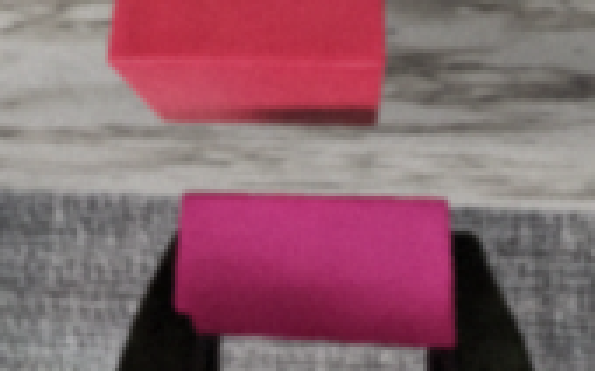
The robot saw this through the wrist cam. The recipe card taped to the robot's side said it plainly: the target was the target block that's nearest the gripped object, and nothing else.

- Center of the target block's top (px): [256, 99]
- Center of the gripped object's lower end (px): [327, 202]
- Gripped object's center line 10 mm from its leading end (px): [327, 289]
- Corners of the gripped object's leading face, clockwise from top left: [179, 190], [449, 197], [447, 212], [240, 207]
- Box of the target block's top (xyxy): [102, 63, 387, 128]
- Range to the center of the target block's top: 10.1 cm
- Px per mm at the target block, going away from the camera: 2.0
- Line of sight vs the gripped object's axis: 87°
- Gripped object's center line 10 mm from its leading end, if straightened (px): [327, 289]
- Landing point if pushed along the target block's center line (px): [328, 118]
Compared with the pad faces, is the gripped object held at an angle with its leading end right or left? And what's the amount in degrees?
0°
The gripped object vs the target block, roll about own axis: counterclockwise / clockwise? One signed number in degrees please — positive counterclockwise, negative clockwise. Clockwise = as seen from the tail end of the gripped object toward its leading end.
6
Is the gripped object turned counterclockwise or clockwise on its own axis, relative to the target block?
Counterclockwise
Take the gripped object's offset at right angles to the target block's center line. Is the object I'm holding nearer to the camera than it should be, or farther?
It's farther than it should be.
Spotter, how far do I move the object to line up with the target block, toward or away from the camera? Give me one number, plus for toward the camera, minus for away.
+8.8 mm
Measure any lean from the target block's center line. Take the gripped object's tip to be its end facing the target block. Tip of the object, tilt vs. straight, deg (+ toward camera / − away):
4°
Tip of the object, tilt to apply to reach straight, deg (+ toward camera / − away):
-4°
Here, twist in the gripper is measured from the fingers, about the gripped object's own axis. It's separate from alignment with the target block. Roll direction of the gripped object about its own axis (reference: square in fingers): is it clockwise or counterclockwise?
Counterclockwise
